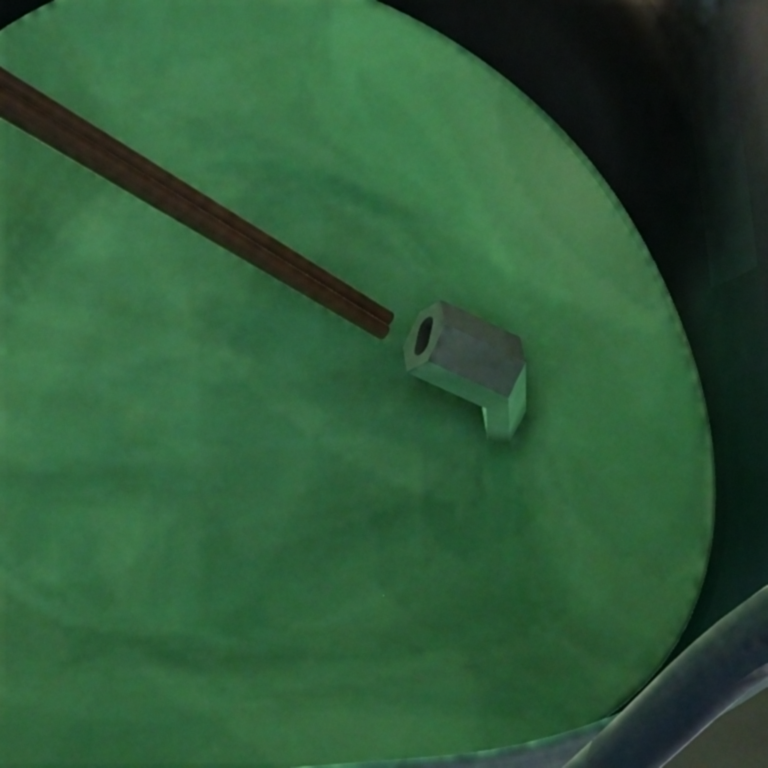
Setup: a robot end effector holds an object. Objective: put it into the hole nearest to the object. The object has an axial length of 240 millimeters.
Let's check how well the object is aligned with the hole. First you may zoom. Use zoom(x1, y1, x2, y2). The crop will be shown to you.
zoom(280, 260, 450, 430)
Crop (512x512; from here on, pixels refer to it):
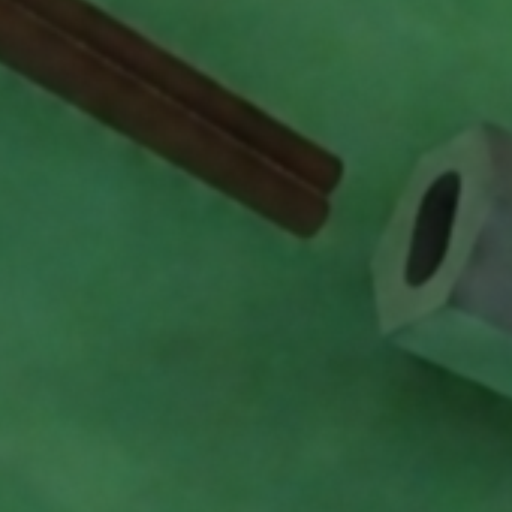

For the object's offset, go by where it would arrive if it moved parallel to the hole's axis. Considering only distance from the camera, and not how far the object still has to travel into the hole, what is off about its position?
It is too far from the camera

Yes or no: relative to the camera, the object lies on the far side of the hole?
Yes

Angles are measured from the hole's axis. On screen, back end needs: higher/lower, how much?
Lower, 6°

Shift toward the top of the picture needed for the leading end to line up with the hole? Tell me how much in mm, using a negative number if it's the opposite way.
1.6

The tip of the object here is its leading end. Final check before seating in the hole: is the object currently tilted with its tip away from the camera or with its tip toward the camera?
It is tilted with its tip 3° toward the camera.
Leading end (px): (325, 201)
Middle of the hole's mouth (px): (432, 228)
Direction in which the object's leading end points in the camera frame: [0.80, 0.47, 0.37]
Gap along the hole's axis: 7.8 mm
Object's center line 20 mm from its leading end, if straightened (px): (109, 101)
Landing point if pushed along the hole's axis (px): (407, 240)
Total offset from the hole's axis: 3.8 mm
